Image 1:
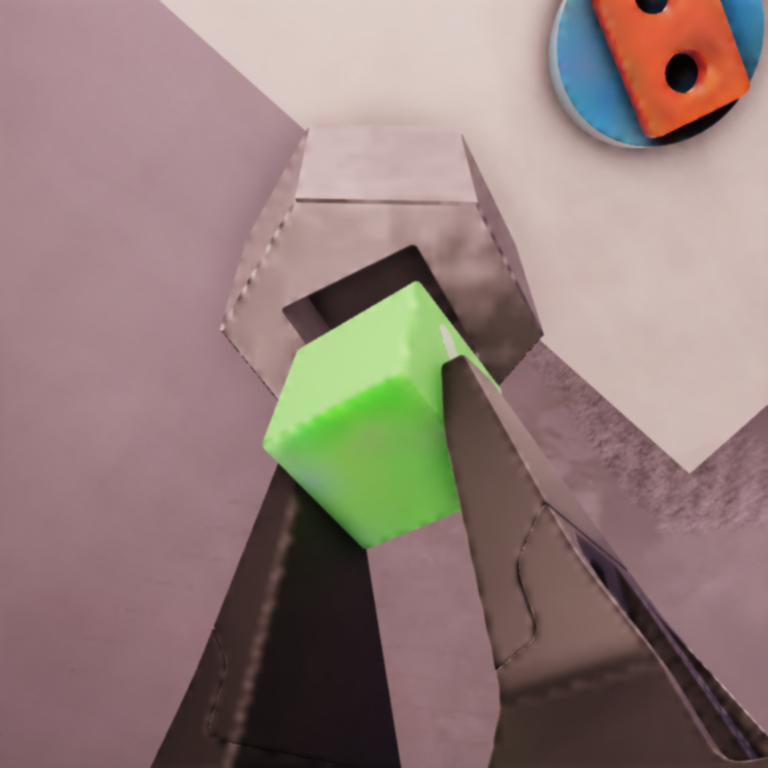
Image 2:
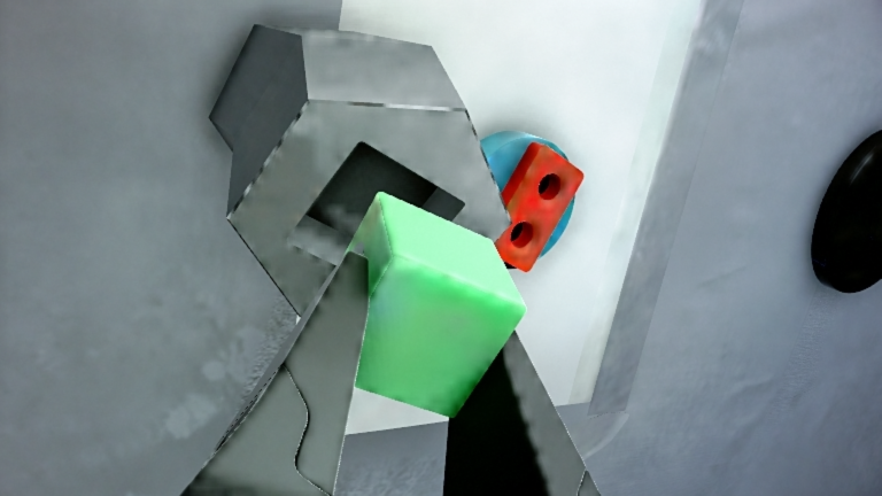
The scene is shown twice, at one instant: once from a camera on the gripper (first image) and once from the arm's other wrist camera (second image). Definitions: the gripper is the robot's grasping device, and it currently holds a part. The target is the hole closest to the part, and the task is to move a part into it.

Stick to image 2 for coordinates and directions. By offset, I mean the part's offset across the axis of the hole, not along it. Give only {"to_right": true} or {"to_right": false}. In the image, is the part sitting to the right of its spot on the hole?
{"to_right": true}
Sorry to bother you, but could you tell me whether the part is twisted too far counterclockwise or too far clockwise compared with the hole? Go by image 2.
Counterclockwise
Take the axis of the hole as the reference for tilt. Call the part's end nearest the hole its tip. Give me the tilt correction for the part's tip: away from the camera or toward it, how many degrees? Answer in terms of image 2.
Toward the camera, 7°
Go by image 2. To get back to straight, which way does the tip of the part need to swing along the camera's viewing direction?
Toward the camera
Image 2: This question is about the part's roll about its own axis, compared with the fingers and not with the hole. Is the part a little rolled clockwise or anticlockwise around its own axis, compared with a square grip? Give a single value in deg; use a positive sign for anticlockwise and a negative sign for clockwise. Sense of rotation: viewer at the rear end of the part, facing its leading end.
1
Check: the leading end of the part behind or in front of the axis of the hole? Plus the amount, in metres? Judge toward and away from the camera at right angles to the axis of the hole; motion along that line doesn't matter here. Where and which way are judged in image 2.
0.0020 m behind
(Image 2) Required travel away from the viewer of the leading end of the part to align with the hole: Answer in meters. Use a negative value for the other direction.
-0.0020
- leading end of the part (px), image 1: [399, 369]
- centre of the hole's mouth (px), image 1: [382, 333]
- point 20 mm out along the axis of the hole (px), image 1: [383, 395]
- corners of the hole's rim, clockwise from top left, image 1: [279, 309], [415, 242], [480, 357], [355, 411]
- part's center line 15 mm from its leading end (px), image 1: [390, 421]
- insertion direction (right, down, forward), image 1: [-0.01, -0.61, 0.79]
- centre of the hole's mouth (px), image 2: [377, 222]
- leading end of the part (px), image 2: [406, 268]
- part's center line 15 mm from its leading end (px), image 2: [416, 306]
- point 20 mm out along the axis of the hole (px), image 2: [389, 275]
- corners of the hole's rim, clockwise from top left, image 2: [359, 139], [467, 203], [391, 292], [284, 240]
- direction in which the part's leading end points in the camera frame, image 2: [-0.17, -0.46, 0.87]
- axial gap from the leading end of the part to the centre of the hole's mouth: 0.0166 m
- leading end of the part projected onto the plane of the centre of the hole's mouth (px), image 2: [395, 225]
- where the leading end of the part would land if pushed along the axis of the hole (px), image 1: [397, 319]
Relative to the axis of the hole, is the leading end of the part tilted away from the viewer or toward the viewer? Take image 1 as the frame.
away
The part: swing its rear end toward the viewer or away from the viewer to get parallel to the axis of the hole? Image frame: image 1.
away
